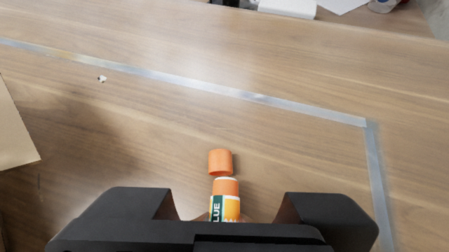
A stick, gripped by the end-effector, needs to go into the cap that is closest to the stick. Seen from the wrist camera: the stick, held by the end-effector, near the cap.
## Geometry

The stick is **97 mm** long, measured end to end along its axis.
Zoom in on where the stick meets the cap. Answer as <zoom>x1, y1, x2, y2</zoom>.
<zoom>170, 130, 270, 230</zoom>
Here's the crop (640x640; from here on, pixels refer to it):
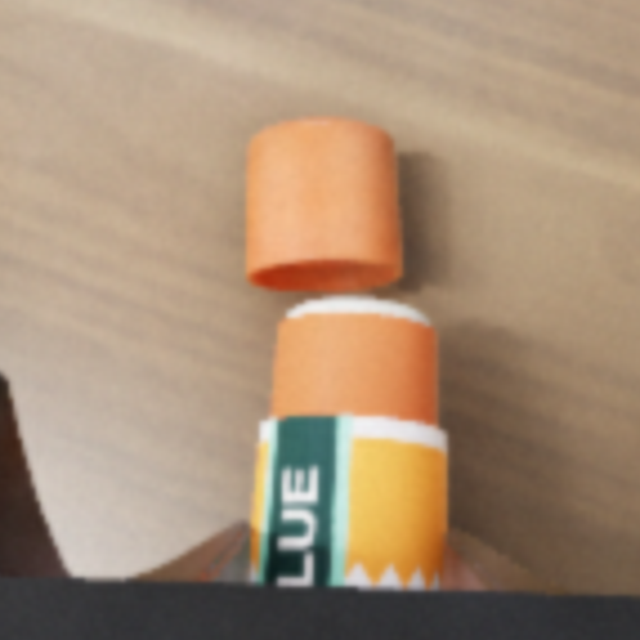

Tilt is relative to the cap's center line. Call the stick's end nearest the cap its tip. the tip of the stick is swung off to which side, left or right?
right

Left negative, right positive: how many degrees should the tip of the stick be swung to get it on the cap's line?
-5°

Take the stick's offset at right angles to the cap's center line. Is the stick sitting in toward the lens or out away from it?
in

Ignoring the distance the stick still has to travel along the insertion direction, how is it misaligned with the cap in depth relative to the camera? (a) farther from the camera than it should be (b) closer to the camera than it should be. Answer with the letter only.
b

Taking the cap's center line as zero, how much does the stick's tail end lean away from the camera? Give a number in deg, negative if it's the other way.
-5

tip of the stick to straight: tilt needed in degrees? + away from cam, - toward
-5°

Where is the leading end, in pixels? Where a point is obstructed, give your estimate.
(357, 316)

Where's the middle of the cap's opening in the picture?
(324, 277)

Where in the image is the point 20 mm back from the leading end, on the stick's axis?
(351, 455)

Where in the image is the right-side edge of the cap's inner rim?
(396, 274)

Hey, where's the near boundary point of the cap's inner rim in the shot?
(323, 261)

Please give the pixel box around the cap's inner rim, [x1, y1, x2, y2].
[253, 261, 396, 291]

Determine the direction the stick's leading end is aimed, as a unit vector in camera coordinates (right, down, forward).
[0.05, -0.83, 0.55]

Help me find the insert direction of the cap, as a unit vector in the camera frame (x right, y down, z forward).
[-0.03, -0.88, 0.48]

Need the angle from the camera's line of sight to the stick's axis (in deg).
76

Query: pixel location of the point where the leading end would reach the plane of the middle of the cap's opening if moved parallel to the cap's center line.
(355, 258)

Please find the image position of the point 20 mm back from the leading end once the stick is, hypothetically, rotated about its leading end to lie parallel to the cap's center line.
(363, 457)
